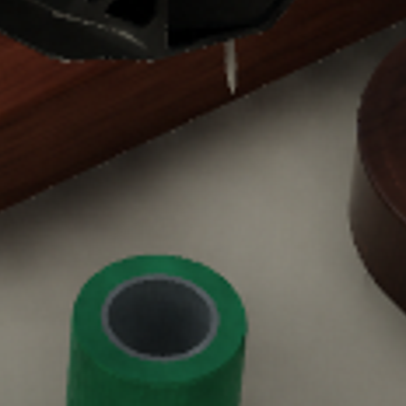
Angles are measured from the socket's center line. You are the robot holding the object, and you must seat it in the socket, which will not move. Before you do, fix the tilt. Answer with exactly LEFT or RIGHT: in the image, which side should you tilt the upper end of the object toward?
RIGHT

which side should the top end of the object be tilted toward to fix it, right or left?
right

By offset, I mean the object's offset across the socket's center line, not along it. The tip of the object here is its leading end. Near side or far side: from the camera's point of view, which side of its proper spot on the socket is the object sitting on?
Far side

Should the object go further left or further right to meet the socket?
left

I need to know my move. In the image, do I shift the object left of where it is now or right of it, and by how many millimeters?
Left of it, 6 mm

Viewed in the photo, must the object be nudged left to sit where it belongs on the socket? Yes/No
Yes
